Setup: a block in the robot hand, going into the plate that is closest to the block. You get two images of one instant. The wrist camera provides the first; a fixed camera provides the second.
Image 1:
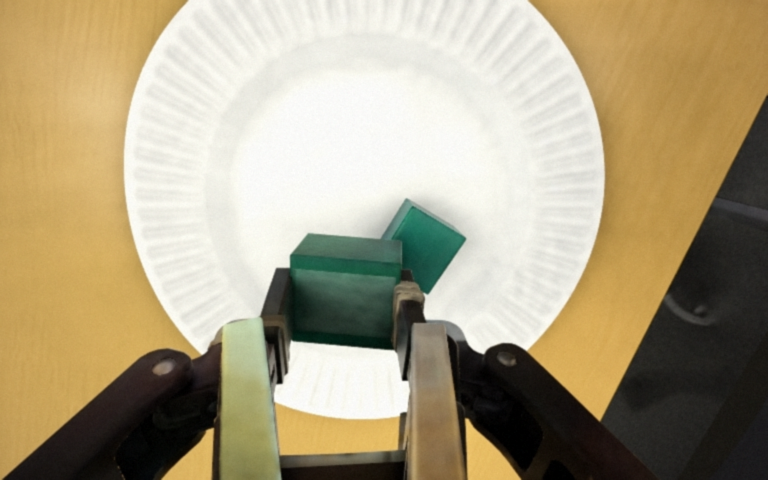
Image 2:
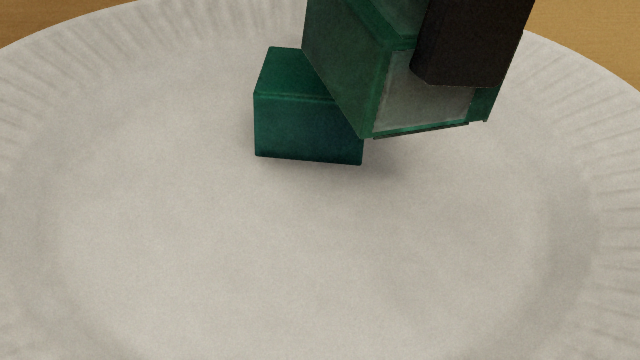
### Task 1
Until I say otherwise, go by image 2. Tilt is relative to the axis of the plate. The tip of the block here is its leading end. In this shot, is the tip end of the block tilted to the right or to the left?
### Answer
It's tilted to the left.
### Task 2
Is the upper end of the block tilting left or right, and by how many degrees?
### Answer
Right, 5.8 degrees
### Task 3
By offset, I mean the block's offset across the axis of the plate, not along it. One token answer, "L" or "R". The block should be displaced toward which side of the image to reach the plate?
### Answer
L
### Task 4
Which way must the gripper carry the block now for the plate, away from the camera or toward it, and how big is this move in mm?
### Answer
Toward the camera, 6.4 mm.
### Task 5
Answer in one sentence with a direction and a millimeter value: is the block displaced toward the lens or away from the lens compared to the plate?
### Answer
It is displaced 6.4 mm away from the lens.
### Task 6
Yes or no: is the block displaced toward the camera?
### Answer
No
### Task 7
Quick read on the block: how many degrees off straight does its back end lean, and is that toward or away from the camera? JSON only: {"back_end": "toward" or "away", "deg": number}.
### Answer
{"back_end": "toward", "deg": 4.4}
